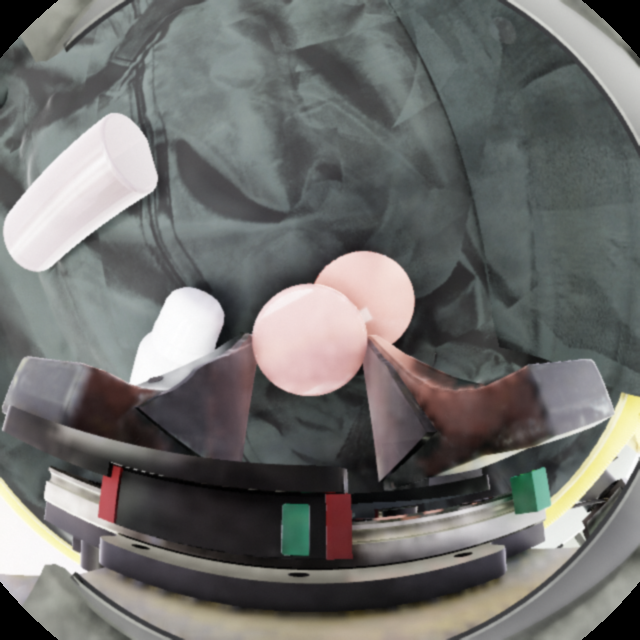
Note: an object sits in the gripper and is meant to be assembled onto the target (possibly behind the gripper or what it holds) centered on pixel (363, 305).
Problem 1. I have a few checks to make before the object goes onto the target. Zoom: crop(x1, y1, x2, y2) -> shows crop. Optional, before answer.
crop(160, 180, 460, 480)
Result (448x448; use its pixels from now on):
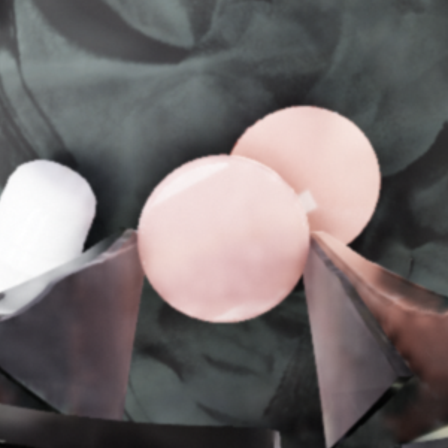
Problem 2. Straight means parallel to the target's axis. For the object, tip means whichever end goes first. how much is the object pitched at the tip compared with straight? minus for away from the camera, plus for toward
-6°
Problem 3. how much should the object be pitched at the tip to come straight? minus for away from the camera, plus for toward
+6°
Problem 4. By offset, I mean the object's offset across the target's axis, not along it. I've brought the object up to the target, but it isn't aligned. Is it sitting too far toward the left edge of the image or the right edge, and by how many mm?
The left edge, 32 mm
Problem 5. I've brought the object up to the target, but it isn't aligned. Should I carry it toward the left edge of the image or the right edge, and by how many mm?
The right edge, 32 mm
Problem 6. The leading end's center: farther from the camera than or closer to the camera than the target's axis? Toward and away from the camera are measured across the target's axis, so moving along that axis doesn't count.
Farther
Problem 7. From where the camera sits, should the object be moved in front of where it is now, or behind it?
in front
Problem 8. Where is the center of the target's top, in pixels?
(304, 187)
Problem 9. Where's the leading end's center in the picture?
(223, 238)
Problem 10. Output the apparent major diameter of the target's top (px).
160
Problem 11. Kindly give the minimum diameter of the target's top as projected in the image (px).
152
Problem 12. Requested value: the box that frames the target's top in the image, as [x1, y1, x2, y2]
[222, 106, 380, 261]
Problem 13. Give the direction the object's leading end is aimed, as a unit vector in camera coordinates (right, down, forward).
[-0.04, -0.20, 0.98]
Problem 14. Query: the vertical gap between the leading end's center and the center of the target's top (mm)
8
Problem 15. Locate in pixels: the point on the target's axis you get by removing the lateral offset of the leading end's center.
(308, 193)
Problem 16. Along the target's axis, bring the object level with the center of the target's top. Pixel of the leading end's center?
(223, 230)
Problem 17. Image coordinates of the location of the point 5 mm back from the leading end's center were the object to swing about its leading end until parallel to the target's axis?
(223, 244)
